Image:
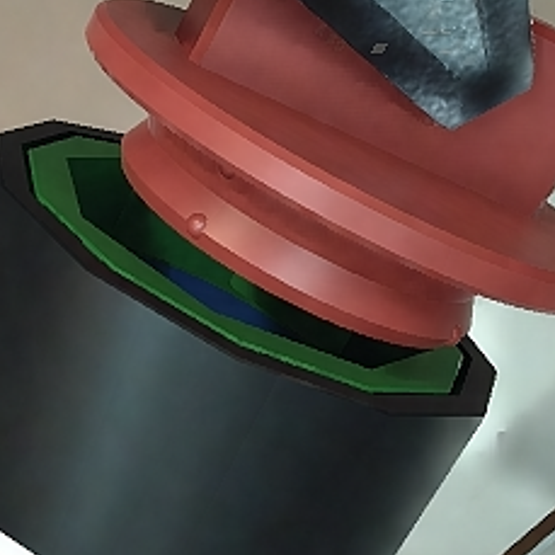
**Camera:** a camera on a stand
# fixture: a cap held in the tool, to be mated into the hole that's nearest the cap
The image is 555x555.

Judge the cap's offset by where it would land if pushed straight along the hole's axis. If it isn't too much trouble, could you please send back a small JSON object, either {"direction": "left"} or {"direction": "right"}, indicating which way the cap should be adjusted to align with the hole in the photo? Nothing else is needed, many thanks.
{"direction": "left"}
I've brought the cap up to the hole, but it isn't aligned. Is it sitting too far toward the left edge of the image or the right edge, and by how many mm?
The right edge, 3 mm
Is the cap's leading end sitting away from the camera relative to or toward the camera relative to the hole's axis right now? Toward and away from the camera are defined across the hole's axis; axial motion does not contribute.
toward
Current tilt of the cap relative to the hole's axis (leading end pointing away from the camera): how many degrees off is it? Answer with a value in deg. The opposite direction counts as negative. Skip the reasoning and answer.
-1
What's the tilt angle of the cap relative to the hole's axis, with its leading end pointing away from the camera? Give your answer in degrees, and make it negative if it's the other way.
-1
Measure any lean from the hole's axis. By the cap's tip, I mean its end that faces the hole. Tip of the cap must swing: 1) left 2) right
2
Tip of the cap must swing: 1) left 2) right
2
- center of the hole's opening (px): [247, 251]
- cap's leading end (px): [287, 239]
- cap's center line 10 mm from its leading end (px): [334, 158]
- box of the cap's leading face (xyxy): [116, 141, 459, 354]
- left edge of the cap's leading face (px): [117, 145]
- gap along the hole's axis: 5 mm
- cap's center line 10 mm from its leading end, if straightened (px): [332, 157]
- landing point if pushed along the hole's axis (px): [266, 278]
